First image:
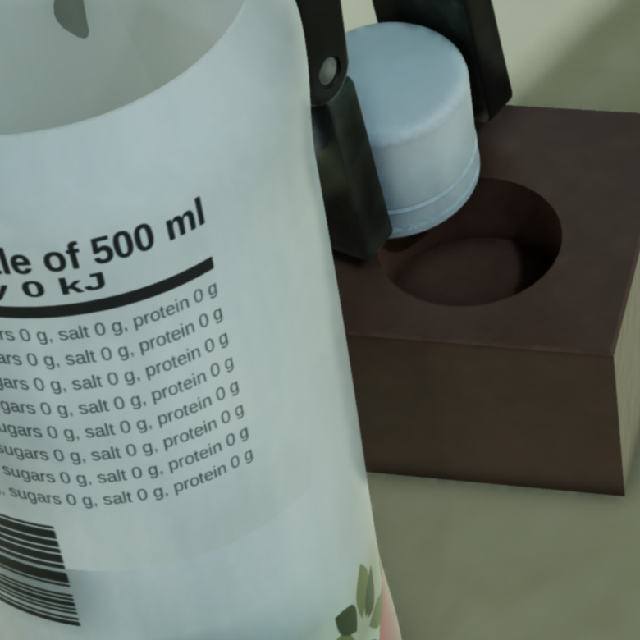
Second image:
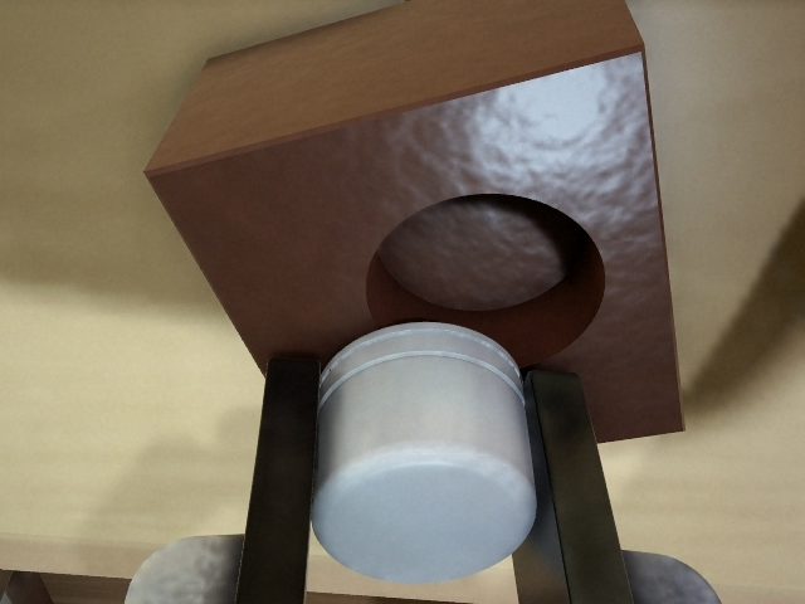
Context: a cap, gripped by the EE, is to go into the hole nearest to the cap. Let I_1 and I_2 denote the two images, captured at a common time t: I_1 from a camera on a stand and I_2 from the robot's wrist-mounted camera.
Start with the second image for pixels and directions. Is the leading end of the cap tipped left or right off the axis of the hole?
left

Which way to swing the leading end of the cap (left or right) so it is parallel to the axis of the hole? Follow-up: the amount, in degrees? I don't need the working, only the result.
4.8° right

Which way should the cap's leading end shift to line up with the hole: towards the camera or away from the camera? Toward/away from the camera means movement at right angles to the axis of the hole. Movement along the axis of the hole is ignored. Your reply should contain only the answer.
towards

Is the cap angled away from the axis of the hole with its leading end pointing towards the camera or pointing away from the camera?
away

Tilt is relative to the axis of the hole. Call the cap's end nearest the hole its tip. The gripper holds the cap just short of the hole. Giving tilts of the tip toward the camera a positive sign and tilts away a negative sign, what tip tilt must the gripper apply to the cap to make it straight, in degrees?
+1.7°
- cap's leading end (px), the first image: (392, 174)
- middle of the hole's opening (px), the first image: (469, 240)
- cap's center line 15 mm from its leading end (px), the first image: (382, 114)
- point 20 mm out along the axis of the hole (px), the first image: (458, 152)
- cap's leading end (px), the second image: (419, 397)
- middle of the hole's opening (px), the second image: (483, 292)
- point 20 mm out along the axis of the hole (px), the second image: (488, 402)
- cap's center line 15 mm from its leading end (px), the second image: (424, 476)
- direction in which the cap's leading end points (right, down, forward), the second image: [-0.03, -0.63, 0.78]
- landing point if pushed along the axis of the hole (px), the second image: (419, 390)
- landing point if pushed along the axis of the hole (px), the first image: (393, 180)
